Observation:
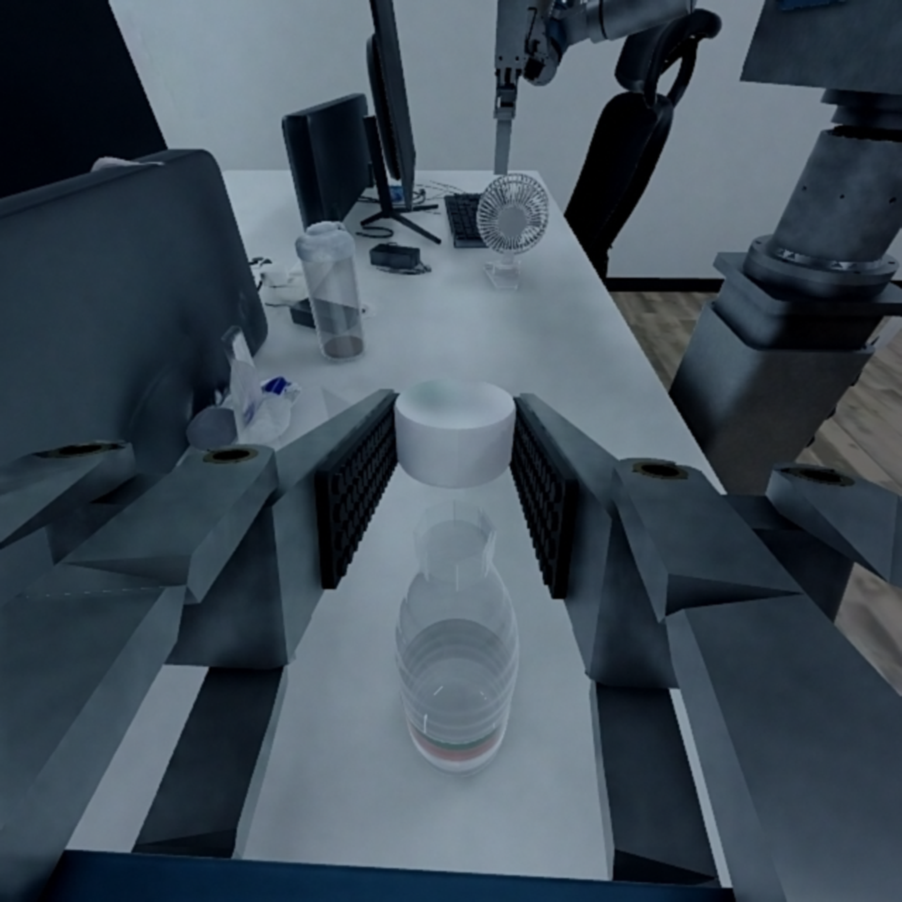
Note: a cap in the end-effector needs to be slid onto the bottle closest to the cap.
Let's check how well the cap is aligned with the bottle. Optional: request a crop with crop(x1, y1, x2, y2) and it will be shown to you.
crop(280, 360, 560, 640)
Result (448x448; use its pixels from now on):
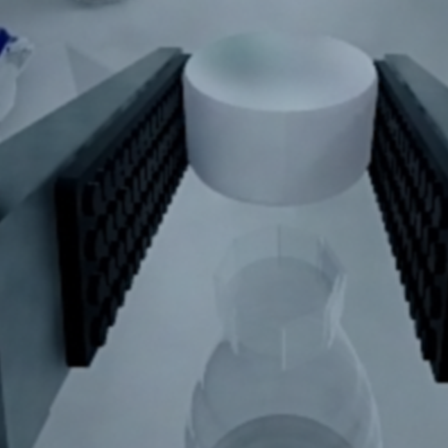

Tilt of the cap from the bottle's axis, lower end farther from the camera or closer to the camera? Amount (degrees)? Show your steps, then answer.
Lower end at [278, 157]
10 mm back along its center line: [279, 110]
If it were straight, that would be at [278, 116]
The difference has a component of 6.9 px farther from the camera
At about 3.62 px/mm, that's 6.9 / 3.62 = 1.9 mm
Its back end leans asin(1.9 / 10) = 11° that way, so its lower end points closer to the camera
Answer: 11° closer

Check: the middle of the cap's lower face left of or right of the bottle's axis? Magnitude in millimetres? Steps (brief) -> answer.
Lower end at [278, 157], bottle at [279, 273]
Gap along the axis ≈ 30.5 mm
Pushed straight on, it lands at [278, 262]
Its miss has a component of 0.7 px left
Scale that way ≈ 4.74 px/mm
Offset = 0.7 / 4.74 = 0.1 mm
Answer: 0.1 mm left

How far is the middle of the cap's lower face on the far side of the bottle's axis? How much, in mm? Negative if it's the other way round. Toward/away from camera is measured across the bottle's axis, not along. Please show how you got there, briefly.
Lower end at [278, 157], bottle at [279, 273]
Gap along the axis ≈ 30.5 mm
Pushed straight on, it lands at [278, 262]
Its miss has a component of 11.2 px farther from the camera
Scale that way ≈ 3.78 px/mm
Offset = 11.2 / 3.78 = 3.0 mm
Answer: 3.0

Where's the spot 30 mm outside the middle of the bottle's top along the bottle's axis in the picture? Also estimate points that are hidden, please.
[279, 171]

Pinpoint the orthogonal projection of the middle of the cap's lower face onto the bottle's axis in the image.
[279, 169]
